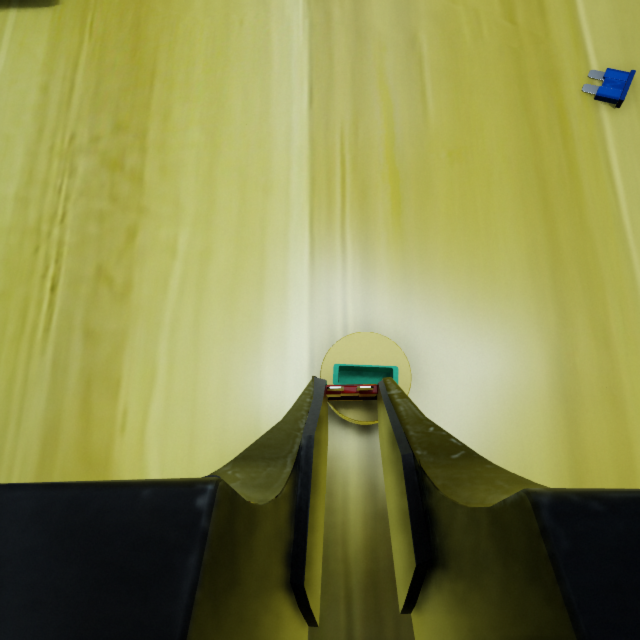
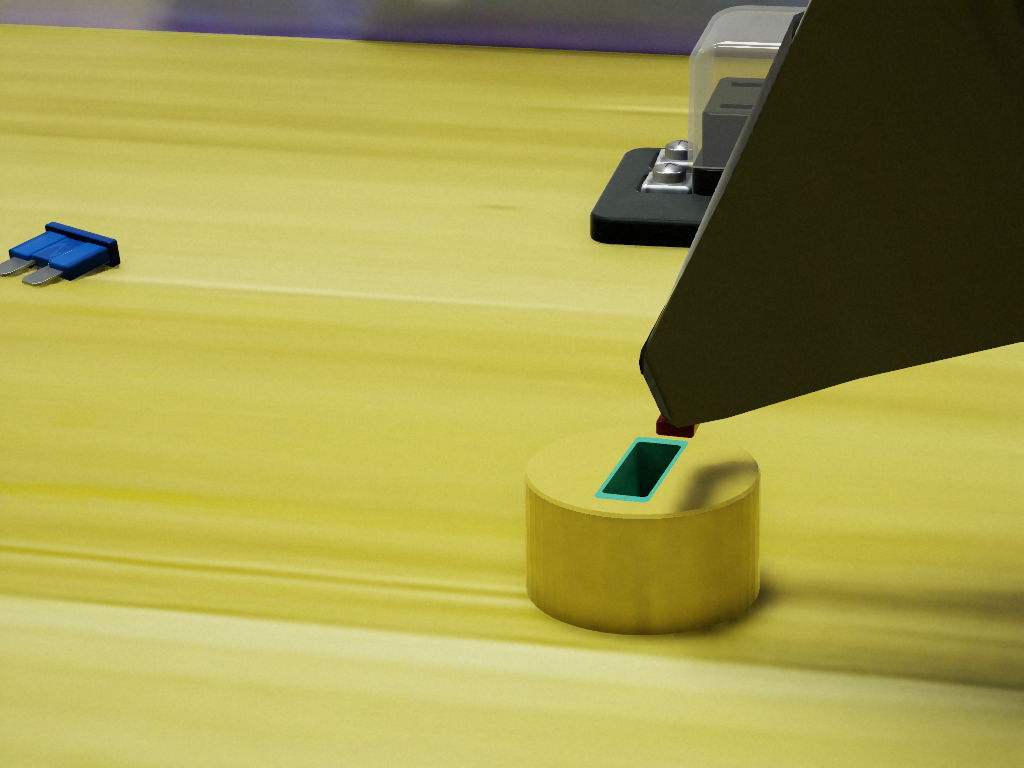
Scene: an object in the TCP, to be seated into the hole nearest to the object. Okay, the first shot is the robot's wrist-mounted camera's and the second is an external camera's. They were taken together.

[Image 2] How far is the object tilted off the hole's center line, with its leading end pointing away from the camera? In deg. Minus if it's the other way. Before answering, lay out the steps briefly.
If it were straight, the object would be seen about 69° from end-on
It's seen about 69° from end-on
Its top leans 69 - 69 = 0°
Final answer: 0
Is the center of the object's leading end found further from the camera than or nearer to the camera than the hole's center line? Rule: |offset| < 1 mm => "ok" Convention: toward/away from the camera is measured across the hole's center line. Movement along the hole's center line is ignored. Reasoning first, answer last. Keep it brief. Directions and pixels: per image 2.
Leading end at (686, 413), hole at (642, 468)
Gap along the axis ≈ 11.7 mm
Pushed straight in, it lands at (686, 489)
Its miss has a component of 20.2 px nearer to the camera
Scale that way ≈ 2.62 px/mm
Offset = 20.2 / 2.62 = 7.7 mm
Final answer: Nearer
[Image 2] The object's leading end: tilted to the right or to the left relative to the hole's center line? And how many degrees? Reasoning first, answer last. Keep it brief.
Leading end at (686, 413)
10 mm back along its center line: (689, 348)
If it were straight, that would be at (687, 348)
The difference has a component of 2.1 px to the right
At about 7.05 px/mm, that's 2.1 / 7.05 = 0.3 mm
Its top leans asin(0.3 / 10) = 2° that way, so its leading end points to the left
Final answer: 2 degrees left
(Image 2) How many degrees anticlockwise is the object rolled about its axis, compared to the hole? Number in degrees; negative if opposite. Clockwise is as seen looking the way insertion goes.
+3
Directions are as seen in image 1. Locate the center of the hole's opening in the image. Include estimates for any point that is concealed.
(365, 375)
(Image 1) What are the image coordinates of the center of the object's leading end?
(349, 392)
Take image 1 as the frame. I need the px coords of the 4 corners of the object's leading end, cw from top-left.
(321, 385), (376, 384), (377, 400), (322, 401)
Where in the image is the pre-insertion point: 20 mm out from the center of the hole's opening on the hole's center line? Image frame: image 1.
(367, 366)
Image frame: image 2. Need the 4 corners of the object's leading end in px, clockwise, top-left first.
(680, 389), (717, 392), (693, 439), (654, 435)
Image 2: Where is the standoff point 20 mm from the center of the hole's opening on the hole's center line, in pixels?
(642, 340)
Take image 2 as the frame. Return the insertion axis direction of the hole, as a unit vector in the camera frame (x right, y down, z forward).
[0.02, 0.94, 0.35]
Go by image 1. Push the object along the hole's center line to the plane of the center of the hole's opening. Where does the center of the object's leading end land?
(349, 396)
